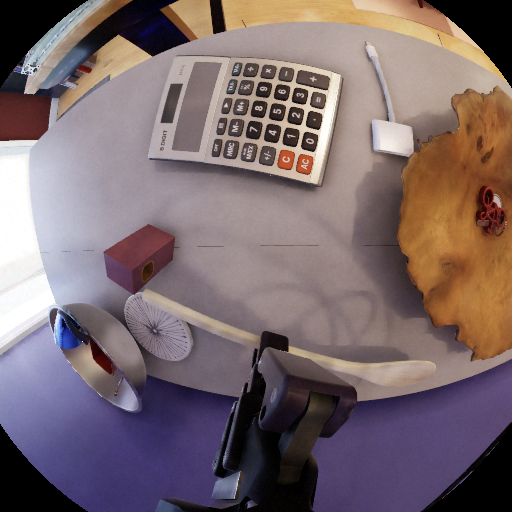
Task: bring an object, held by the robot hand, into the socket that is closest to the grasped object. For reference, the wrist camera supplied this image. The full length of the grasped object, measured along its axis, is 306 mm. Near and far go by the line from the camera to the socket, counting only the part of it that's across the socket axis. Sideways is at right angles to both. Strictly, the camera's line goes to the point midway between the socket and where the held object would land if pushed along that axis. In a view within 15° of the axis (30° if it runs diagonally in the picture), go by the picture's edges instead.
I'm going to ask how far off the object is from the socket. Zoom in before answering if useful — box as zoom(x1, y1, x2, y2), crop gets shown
zoom(90, 220, 190, 320)
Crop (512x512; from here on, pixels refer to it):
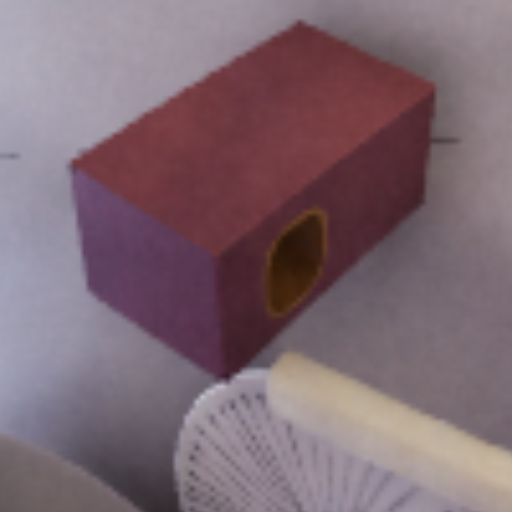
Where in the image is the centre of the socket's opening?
(296, 263)
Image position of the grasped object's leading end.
(278, 380)
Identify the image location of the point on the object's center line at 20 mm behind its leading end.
(381, 428)
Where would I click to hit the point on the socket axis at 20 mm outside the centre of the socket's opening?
(391, 316)
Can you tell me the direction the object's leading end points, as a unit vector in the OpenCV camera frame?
[-0.94, -0.33, 0.01]
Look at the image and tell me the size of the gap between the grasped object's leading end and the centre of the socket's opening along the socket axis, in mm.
7
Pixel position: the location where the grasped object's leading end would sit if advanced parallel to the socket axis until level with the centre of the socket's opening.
(248, 361)
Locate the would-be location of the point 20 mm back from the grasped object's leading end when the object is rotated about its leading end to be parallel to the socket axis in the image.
(375, 437)
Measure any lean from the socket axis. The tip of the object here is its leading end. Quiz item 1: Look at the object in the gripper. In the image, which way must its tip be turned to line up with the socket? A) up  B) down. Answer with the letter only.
A
